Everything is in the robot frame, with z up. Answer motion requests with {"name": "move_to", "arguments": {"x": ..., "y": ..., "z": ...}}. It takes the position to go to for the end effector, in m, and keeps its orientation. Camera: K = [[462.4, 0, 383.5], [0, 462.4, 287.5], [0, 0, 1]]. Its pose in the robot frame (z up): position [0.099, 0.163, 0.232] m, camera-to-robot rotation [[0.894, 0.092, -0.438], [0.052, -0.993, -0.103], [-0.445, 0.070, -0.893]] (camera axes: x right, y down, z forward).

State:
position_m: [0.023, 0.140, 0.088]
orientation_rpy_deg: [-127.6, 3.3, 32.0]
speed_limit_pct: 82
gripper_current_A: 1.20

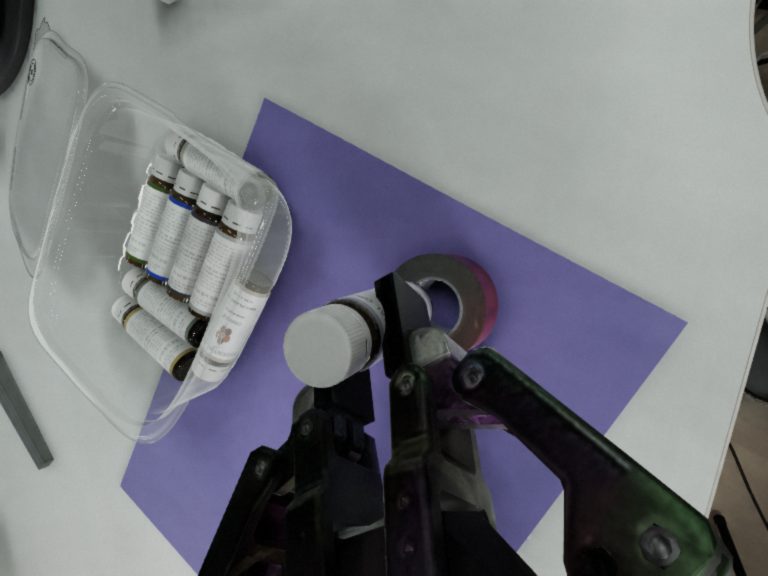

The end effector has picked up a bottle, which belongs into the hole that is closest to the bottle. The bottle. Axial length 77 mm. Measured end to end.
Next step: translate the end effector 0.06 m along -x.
{"name": "move_to", "arguments": {"x": -0.037, "y": 0.140, "z": 0.088}}

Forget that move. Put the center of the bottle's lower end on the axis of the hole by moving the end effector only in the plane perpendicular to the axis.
{"name": "move_to", "arguments": {"x": 0.024, "y": 0.137, "z": 0.088}}
